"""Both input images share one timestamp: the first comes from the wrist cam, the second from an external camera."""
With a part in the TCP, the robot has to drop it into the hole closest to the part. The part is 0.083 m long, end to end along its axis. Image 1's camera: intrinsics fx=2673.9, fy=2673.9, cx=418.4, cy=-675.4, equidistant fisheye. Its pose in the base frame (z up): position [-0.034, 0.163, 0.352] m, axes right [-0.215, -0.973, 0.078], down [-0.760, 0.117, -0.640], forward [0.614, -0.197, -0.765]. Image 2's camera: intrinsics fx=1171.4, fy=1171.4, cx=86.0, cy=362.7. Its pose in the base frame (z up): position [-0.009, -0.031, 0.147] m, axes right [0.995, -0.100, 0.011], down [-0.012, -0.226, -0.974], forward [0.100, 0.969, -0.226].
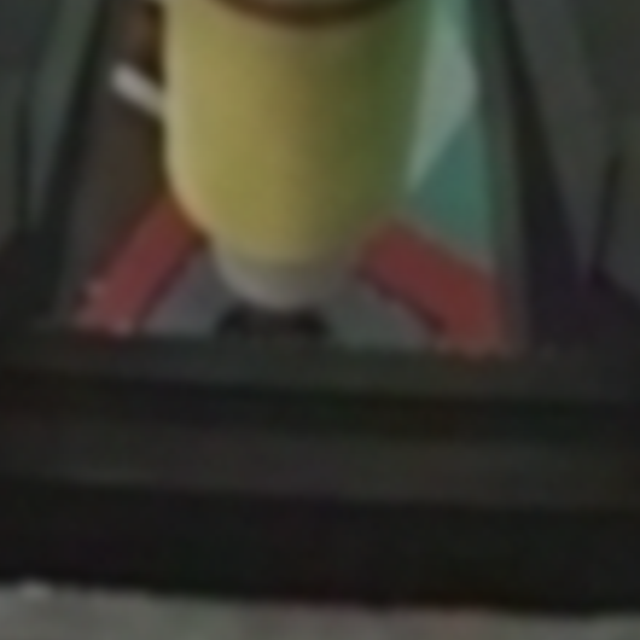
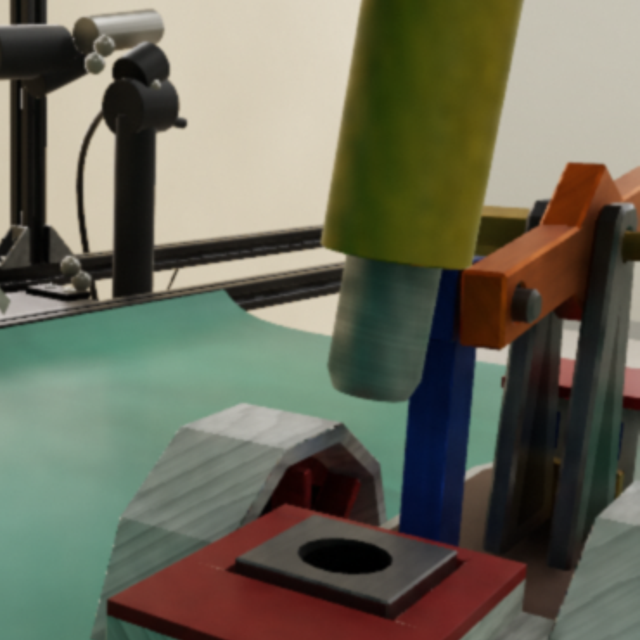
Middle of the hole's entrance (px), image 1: (273, 359)
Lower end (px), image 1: (286, 256)
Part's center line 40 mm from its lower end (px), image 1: (297, 51)
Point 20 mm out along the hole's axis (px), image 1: (279, 299)
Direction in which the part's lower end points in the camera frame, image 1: [-0.06, 0.72, 0.69]
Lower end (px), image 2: (370, 391)
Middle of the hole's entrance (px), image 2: (344, 555)
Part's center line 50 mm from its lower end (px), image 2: (431, 55)
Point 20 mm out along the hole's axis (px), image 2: (352, 434)
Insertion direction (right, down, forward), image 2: [-0.01, 0.97, 0.23]
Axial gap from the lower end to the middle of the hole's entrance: 27.0 mm
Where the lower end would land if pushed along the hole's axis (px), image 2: (358, 557)
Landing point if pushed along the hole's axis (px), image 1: (277, 340)

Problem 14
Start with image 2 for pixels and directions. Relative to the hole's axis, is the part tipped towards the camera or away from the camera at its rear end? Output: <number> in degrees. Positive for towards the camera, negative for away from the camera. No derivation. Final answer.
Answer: -2

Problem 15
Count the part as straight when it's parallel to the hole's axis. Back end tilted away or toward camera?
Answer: away

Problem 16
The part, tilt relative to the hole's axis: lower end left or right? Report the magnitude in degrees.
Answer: Left, 6°

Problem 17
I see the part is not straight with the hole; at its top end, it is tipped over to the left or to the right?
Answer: It is tipped to the right.

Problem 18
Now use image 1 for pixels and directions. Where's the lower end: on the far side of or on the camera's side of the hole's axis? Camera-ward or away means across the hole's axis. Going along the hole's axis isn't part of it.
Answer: Far side

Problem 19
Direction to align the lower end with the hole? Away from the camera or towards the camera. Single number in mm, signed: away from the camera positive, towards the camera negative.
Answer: -2.2

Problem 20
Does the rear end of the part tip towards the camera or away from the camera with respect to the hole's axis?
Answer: Away
